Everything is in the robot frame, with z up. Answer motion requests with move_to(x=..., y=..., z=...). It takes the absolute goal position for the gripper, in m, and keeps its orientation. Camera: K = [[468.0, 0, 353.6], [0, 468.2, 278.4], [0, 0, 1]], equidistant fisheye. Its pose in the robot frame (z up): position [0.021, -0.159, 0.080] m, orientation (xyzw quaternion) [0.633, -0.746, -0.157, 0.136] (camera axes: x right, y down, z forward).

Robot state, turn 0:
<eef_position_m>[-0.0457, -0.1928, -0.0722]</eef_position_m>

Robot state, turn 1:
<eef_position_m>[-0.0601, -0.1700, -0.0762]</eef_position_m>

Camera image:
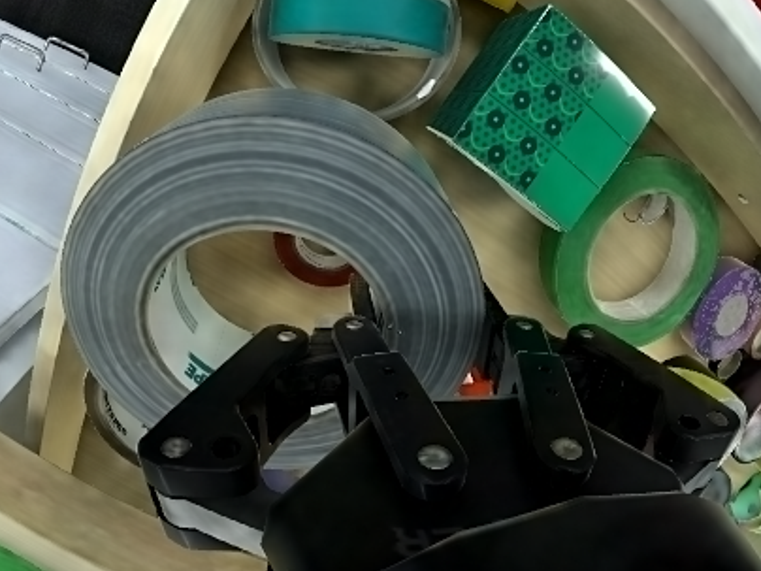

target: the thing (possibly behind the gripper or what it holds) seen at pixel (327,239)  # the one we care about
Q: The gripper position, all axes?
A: [-0.0601, -0.1700, -0.0762]

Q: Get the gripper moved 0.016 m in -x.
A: move_to(x=-0.0761, y=-0.1700, z=-0.0762)

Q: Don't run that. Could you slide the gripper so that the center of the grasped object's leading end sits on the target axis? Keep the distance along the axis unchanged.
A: move_to(x=-0.0682, y=-0.1860, z=-0.0762)

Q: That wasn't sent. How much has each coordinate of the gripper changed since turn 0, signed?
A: [-0.0144, 0.0228, -0.0040]
